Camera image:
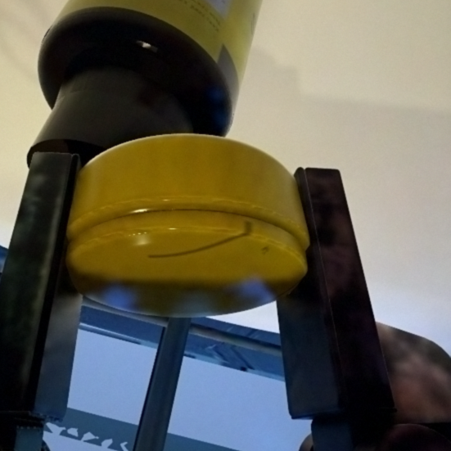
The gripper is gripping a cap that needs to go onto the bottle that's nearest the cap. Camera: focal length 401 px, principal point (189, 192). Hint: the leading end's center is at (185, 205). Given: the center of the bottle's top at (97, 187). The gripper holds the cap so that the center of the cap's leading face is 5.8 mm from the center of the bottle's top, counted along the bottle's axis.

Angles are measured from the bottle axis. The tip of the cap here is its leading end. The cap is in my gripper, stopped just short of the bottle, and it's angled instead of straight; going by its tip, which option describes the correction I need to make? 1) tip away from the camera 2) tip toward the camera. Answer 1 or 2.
2
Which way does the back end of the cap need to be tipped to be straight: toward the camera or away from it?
The back end needs to be tipped away from the camera.
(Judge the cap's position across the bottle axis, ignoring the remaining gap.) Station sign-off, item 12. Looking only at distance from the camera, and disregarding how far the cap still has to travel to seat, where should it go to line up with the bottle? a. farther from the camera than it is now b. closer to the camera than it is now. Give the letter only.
a
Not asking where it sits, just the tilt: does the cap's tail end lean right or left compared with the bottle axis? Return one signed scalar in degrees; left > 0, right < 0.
-13
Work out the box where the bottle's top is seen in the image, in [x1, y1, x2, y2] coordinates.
[25, 139, 167, 224]
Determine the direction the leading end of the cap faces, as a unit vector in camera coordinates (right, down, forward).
[0.00, -0.85, 0.53]
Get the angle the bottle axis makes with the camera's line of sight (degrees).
63°
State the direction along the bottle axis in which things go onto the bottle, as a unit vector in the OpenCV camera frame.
[0.23, -0.83, 0.52]
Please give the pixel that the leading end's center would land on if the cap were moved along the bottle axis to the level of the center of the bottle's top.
(192, 179)
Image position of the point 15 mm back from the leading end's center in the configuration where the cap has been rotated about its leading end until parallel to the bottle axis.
(163, 283)
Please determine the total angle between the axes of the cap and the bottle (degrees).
14°
